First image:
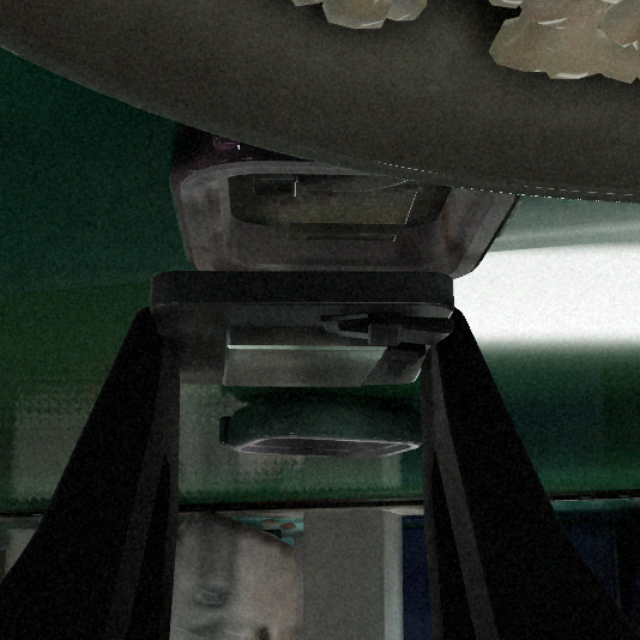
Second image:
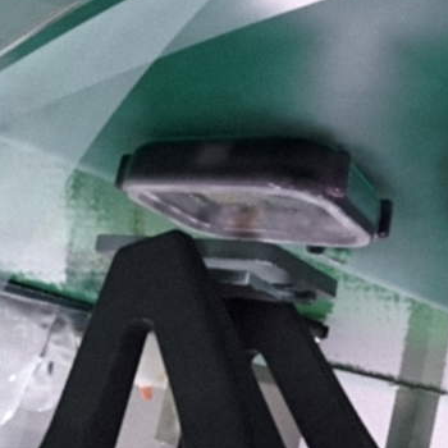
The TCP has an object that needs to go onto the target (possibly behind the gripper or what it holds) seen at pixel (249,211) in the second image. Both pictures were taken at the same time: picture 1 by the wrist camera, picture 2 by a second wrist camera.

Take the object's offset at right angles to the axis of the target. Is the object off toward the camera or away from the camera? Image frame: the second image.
toward the camera
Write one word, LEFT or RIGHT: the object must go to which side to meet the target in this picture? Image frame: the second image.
RIGHT
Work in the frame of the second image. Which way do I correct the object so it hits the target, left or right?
right
